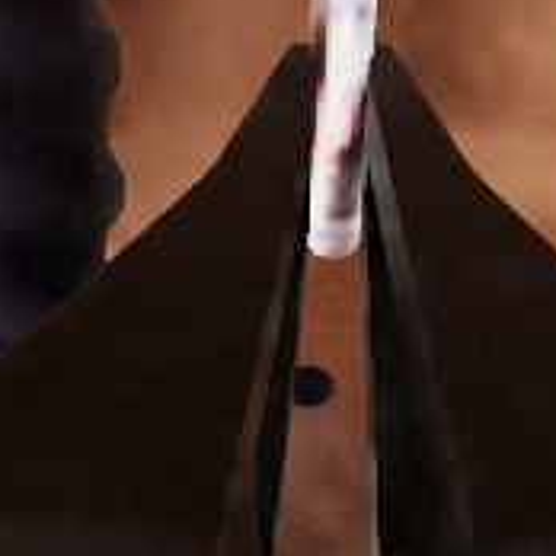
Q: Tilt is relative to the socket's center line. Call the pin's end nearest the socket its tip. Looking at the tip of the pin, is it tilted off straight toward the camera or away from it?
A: Away

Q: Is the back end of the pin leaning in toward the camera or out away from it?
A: toward

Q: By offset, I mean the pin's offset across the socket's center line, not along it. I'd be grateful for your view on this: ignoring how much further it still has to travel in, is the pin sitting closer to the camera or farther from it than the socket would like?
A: farther

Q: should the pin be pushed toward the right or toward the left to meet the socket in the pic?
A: toward the left
